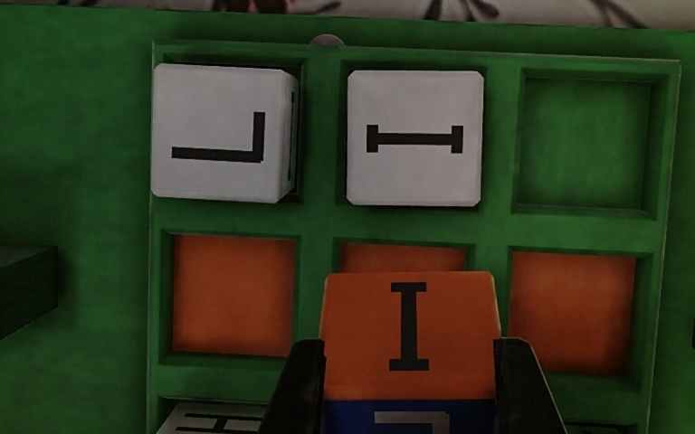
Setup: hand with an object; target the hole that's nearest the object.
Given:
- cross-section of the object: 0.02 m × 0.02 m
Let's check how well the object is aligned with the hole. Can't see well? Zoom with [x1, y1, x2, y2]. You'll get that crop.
[150, 14, 570, 434]
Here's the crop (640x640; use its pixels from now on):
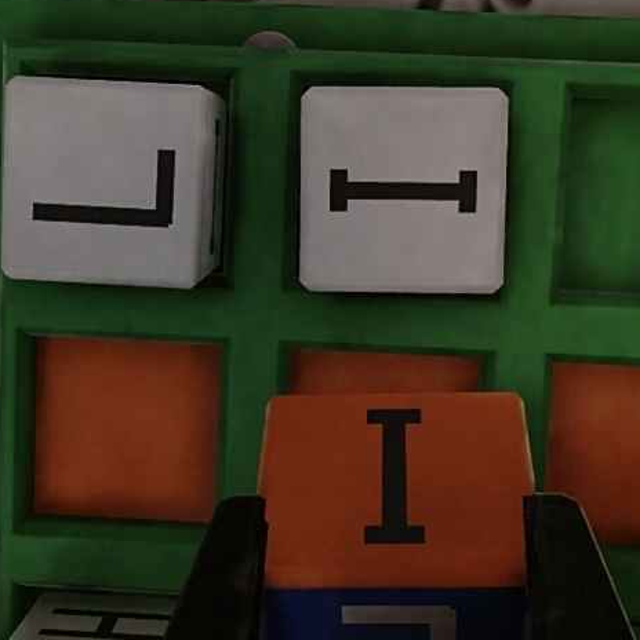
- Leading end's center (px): (396, 480)
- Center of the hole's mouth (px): (381, 451)
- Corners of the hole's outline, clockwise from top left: (281, 342), (493, 353), (480, 558), (272, 546)
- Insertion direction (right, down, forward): [0.04, -0.12, 0.99]
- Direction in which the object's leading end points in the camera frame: [0.06, -0.57, 0.82]
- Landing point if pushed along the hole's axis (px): (385, 399)
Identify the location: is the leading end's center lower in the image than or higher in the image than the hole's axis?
Higher
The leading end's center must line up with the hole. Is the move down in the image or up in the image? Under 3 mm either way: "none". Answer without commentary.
Down
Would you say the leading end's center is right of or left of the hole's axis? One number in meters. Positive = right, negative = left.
0.0004
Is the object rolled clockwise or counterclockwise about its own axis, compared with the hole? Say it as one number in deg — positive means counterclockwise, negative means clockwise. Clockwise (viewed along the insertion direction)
5
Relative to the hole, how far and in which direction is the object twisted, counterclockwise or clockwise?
It's twisted 5° counterclockwise.
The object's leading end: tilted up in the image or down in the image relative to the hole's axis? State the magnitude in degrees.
Up, 28°
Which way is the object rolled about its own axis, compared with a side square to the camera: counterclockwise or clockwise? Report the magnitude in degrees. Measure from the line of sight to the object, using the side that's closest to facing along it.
Counterclockwise, 1°
